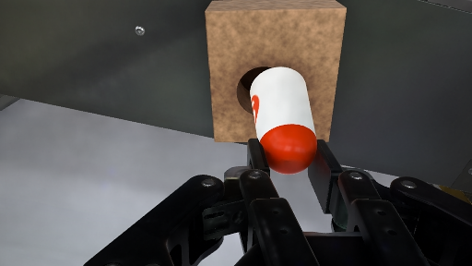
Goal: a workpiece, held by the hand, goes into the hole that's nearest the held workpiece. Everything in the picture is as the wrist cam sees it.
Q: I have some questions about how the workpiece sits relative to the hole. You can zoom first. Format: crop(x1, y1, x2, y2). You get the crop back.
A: crop(170, 0, 400, 230)
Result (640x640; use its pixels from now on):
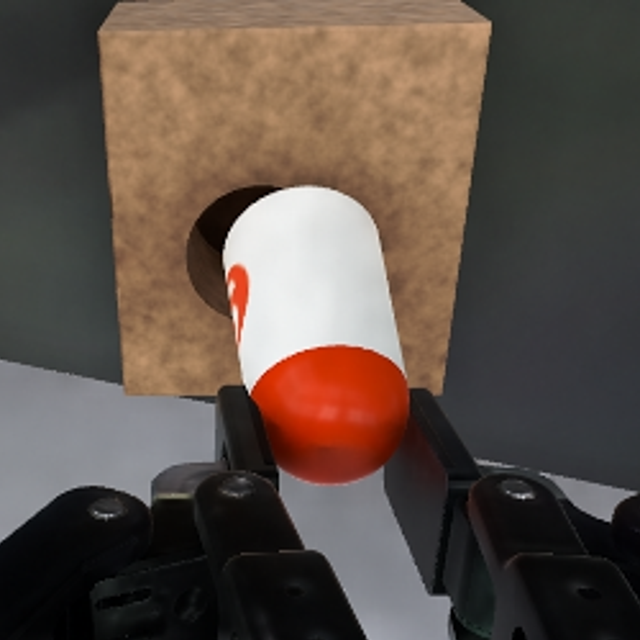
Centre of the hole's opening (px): [259, 257]
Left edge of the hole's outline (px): [186, 267]
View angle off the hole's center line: 23°
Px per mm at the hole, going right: 4.3
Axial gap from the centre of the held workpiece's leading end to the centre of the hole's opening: 9 mm
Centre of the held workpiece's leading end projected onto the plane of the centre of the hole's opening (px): [296, 229]
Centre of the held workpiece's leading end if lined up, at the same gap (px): [261, 274]

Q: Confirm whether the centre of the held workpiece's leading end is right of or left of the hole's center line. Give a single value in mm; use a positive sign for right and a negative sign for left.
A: +9

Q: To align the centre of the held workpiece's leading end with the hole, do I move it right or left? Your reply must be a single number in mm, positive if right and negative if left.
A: -9

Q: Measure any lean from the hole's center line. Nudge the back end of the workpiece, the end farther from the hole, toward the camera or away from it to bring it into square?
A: Toward the camera

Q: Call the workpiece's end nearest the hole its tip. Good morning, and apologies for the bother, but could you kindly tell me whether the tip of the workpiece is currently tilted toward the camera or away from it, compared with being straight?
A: Toward

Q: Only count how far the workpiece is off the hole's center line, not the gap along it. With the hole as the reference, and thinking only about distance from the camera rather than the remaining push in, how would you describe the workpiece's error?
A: Closer to the camera than the target

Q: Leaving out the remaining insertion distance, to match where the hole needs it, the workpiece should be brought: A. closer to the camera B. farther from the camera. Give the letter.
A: B

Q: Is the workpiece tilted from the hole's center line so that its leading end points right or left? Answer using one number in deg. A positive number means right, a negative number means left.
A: -1

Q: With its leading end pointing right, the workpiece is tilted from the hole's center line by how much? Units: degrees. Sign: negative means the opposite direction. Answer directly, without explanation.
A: -1
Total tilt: 15°
